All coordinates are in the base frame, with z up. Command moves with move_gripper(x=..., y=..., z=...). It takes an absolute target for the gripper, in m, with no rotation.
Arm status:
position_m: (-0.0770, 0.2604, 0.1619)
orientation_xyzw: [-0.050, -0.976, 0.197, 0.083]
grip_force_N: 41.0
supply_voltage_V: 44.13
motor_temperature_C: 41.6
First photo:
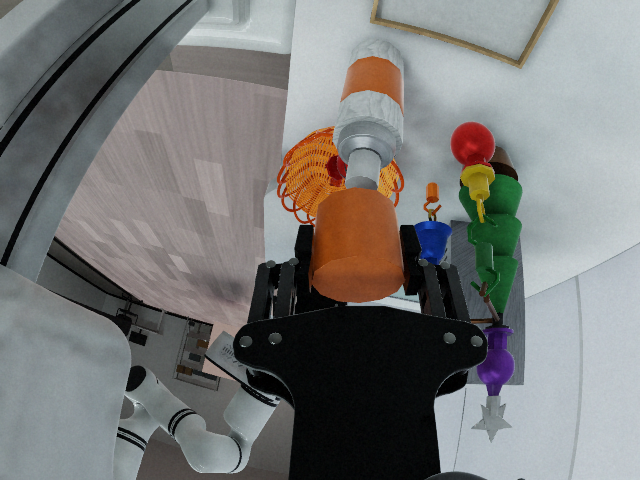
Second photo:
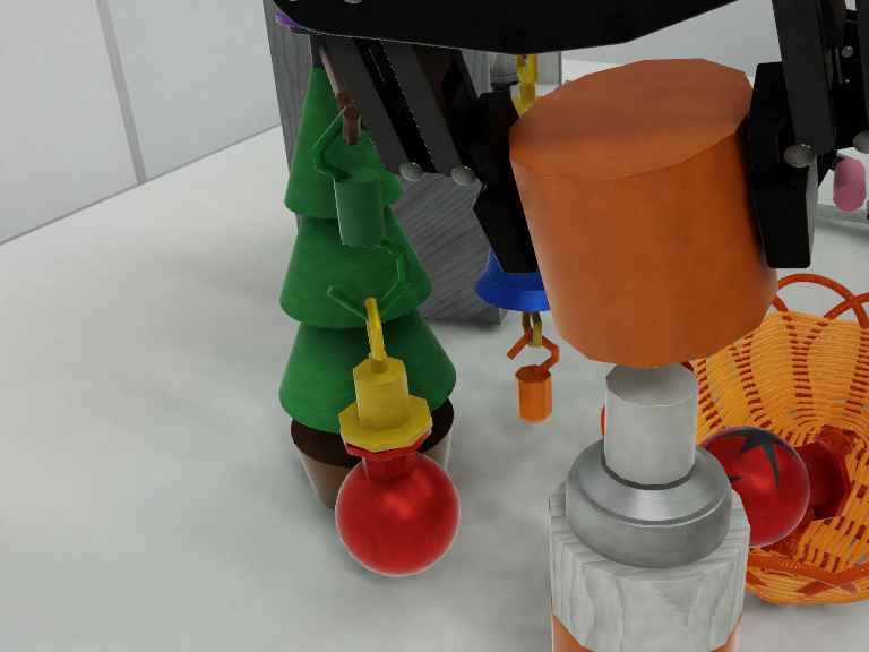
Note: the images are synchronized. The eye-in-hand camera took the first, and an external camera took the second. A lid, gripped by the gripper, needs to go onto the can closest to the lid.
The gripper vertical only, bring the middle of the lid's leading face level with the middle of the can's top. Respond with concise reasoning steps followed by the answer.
Now at (-0.0770, 0.2604, 0.1619)
Move by (0.0000, 0.0000, -0.0174)
x: -0.0770 + 0.0000 = -0.0770
y: 0.2604 + 0.0000 = 0.2604
z: 0.1619 - 0.0174 = 0.1445
So: move_gripper(x=-0.0770, y=0.2604, z=0.1445)

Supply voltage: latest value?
44.13 V

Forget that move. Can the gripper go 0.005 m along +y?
move_gripper(x=-0.0770, y=0.2654, z=0.1619)
